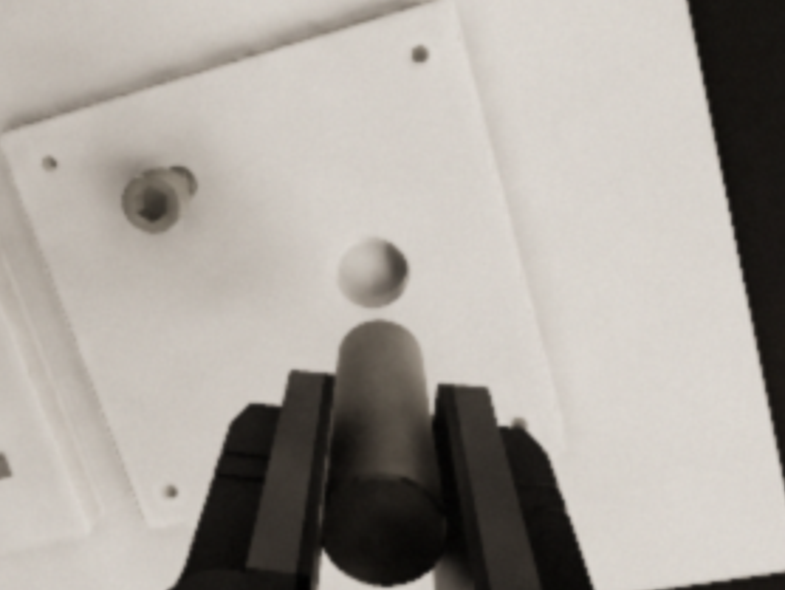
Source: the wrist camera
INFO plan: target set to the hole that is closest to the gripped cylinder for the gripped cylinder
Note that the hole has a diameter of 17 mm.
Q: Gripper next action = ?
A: Shift the gripped cylinder 3.4 mm left and 4.3 mm toward the camera. Then slide it straight in.
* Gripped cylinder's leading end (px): [380, 358]
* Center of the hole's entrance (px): [370, 273]
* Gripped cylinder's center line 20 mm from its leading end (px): [380, 412]
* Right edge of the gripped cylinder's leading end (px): [422, 362]
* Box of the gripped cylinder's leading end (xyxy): [337, 318, 422, 397]
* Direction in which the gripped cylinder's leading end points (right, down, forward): [0.09, -0.19, 0.98]
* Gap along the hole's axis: 33.3 mm
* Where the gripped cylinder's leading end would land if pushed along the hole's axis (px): [384, 292]
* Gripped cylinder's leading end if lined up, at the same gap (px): [363, 335]
